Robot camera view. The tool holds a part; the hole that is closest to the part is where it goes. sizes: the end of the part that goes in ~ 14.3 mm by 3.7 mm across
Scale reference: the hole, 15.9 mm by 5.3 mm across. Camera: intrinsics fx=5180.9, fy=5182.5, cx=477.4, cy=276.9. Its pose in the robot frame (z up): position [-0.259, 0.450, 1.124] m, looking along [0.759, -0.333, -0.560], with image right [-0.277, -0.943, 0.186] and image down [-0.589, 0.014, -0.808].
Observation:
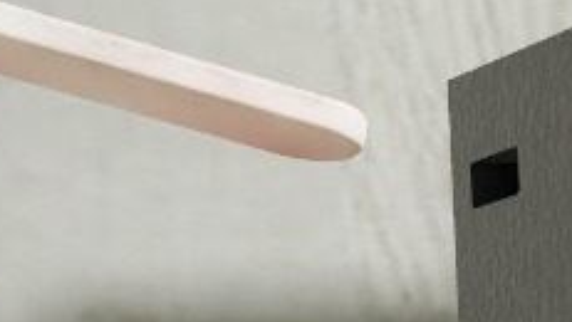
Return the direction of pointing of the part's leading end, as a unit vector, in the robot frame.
[-0.11, -0.96, -0.25]
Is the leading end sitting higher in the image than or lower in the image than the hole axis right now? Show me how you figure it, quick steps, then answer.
Leading end at (358, 142), hole at (494, 178)
Gap along the axis ≈ 16.9 mm
Pushed straight in, it lands at (502, 141)
Its miss has a component of 36.3 px up in the image
Scale that way ≈ 8.94 px/mm
Offset = 36.3 / 8.94 = 4.1 mm
Answer: higher
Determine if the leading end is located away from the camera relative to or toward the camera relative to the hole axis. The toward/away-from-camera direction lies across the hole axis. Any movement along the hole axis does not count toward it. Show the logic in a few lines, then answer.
Leading end at (358, 142), hole at (494, 178)
Gap along the axis ≈ 16.9 mm
Pushed straight in, it lands at (502, 141)
Its miss has a component of 8.6 px toward the camera
Scale that way ≈ 3.01 px/mm
Offset = 8.6 / 3.01 = 2.9 mm
Answer: toward
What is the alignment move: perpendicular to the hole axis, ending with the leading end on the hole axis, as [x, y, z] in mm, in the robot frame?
[0.0, 0.0, -5.0]
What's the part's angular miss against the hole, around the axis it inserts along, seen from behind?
5 degrees counterclockwise
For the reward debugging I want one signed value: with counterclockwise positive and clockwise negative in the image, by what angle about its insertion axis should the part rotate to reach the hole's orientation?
-5°
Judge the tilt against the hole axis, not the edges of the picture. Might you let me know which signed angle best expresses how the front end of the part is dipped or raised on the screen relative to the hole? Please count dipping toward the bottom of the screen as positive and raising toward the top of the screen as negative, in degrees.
+15°
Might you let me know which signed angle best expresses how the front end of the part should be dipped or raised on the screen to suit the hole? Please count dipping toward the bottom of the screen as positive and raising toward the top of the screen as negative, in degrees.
-15°
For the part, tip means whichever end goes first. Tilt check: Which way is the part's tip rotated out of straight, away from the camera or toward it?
The tip is rotated 3° away from the camera.
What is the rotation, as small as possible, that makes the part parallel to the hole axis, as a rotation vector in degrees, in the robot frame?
[-14, 0, 6]
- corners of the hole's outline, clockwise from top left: (470, 163), (517, 145), (519, 193), (472, 209)
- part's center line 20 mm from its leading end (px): (193, 94)
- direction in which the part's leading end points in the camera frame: [0.89, 0.25, 0.38]
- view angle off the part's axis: 70°
